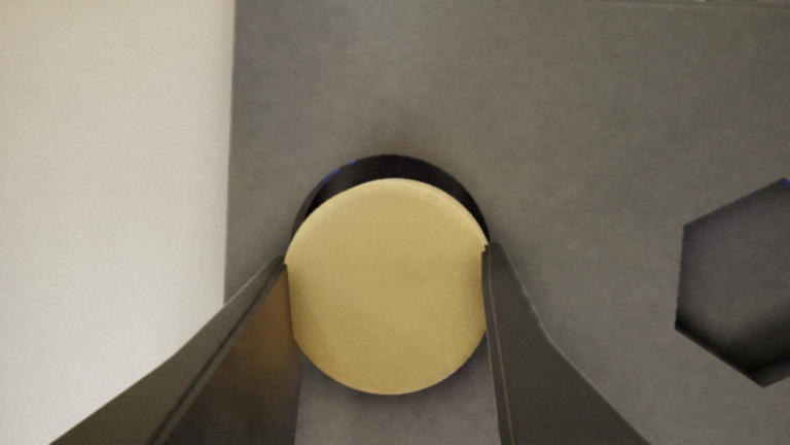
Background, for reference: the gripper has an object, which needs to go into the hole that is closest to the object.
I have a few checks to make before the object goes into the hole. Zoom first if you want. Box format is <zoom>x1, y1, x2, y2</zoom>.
<zoom>240, 40, 640, 440</zoom>
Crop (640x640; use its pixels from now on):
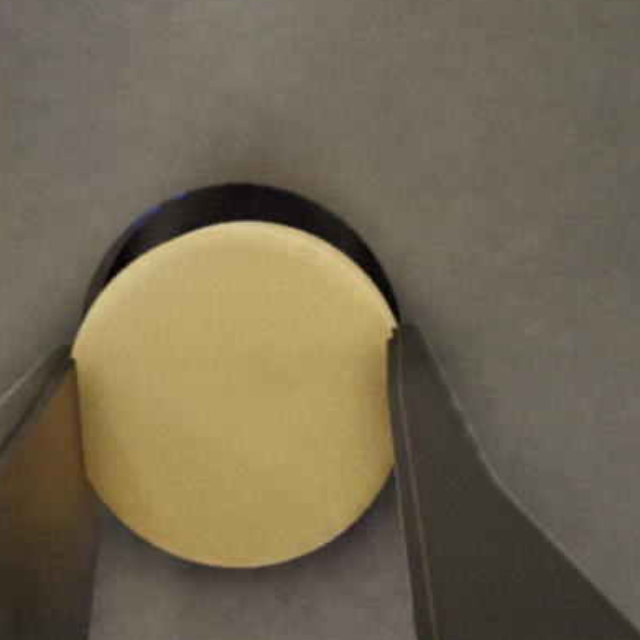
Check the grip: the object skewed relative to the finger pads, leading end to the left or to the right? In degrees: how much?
0°
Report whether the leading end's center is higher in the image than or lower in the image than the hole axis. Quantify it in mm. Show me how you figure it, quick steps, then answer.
Leading end at (249,378), hole at (239,347)
Gap along the axis ≈ 0.8 mm
Pushed straight in, it lands at (249,377)
Its miss has a component of 30.1 px toward the bottom of the picture
Scale that way ≈ 9.75 px/mm
Offset = 30.1 / 9.75 = 3.1 mm
=> 3.1 mm lower
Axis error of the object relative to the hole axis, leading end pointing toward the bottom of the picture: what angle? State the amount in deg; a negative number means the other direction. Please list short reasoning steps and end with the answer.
Leading end at (249,378)
10 mm back along its center line: (237,394)
If it were straight, that would be at (237,394)
The difference has a component of 0.3 px toward the top of the picture
At about 10.45 px/mm, that's 0.3 / 10.45 = 0.0 mm
Its tail end leans asin(0.0 / 10) = 0° that way
=> 0
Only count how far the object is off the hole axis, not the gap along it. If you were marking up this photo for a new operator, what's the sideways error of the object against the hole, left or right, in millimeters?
Right, 1.1 mm
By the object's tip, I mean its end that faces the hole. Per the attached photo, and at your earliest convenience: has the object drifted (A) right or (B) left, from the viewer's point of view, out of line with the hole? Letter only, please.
A
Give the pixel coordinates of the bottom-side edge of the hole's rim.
(239,508)
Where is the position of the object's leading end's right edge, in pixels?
(407,381)
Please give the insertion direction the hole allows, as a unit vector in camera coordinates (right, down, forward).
[0.11, -0.10, 0.99]
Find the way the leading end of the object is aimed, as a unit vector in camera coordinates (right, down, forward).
[0.11, -0.09, 0.99]
